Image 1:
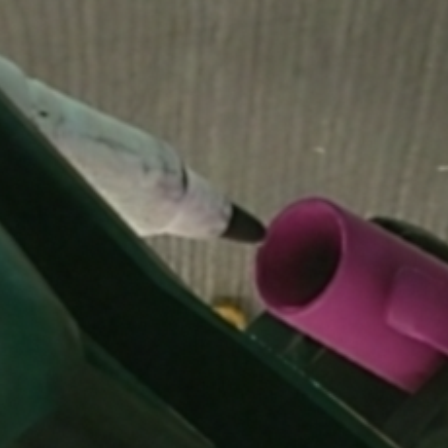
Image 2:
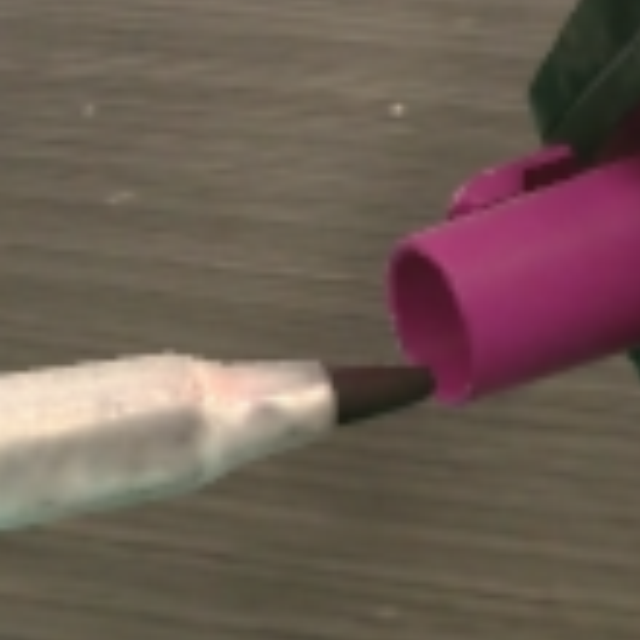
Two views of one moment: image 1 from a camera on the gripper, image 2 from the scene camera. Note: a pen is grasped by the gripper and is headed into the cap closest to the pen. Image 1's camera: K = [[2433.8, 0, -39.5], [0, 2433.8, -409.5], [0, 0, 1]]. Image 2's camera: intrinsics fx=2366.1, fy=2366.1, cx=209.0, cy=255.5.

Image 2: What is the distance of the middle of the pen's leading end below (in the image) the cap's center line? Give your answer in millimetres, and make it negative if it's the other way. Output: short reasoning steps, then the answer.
Leading end at [435, 380], cap at [428, 324]
Gap along the axis ≈ 1.5 mm
Pushed straight in, it lands at [456, 372]
Its miss has a component of 54.7 px down in the image
Scale that way ≈ 16.78 px/mm
Offset = 54.7 / 16.78 = 3.3 mm
Final answer: +3.3
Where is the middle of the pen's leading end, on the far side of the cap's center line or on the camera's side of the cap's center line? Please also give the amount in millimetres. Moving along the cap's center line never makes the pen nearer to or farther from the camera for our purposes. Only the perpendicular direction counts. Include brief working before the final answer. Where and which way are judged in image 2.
Image 2: leading end at [435, 380], cap at [428, 324]
Image 1: leading end at [262, 235], cap at [299, 255]
Let g be the gap along the axis, d the offset away from image 2's camera, and s the offset downward in image 2
s ≈ 3.3 mm
In image 2 it looks 0.7 mm out along the axis: 0.91 g + 0.41 d - 0.01 s = 0.7
In image 1 it looks 0.1 mm across the axis (down is positive): -0.93 d - 0.37 s = 0.1
Solving: g = 1.4 mm, d = -1.4 mm
Final answer: 1.4 mm to the camera's side
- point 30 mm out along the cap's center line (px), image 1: [57, 116]
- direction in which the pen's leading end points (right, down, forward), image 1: [0.67, 0.41, 0.62]
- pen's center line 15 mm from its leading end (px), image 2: [199, 419]
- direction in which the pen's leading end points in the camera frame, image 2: [0.93, -0.13, 0.34]
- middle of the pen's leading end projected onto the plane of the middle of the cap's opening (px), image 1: [273, 242]
